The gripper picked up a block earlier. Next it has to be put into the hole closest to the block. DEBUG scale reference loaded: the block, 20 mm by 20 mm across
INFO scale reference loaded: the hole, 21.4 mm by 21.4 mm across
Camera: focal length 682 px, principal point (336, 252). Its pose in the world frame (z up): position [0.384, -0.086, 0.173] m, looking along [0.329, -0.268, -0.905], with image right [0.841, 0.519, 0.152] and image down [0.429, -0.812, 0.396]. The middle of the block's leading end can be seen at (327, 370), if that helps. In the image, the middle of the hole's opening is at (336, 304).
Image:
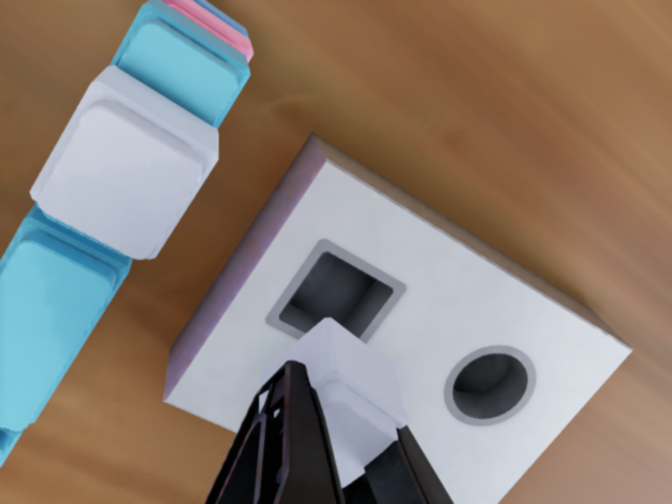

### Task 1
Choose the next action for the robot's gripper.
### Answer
Swing the block's back end 6° right and 7° closer to the camera, pivoting on its leading end. Twist it 10° counterclockwise, as seen from its back end. Move the block 6 mm right and 4 mm farther from the camera. Then slide it straight in.

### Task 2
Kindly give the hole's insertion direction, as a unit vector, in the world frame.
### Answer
[0.00, 0.00, -1.00]

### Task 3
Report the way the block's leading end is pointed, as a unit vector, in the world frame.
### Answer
[-0.02, 0.15, -0.99]

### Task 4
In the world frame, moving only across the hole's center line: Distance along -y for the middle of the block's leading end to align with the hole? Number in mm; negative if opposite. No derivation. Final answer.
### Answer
-2

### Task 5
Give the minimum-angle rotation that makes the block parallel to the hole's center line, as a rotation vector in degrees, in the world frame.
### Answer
[-9, -1, 0]

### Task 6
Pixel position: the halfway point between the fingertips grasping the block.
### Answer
(325, 405)

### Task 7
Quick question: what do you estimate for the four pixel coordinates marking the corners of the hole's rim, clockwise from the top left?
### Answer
(324, 249), (395, 289), (347, 354), (276, 318)

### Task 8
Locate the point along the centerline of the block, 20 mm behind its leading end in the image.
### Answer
(335, 446)

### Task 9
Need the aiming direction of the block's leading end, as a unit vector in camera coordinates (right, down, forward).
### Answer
[-0.08, -0.52, 0.85]

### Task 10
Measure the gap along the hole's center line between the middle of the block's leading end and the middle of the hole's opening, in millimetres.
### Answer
32 mm

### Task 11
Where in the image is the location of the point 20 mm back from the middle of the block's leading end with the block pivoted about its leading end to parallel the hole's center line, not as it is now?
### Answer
(343, 433)

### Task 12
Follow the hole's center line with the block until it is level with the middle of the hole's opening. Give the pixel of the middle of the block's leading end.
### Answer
(308, 297)
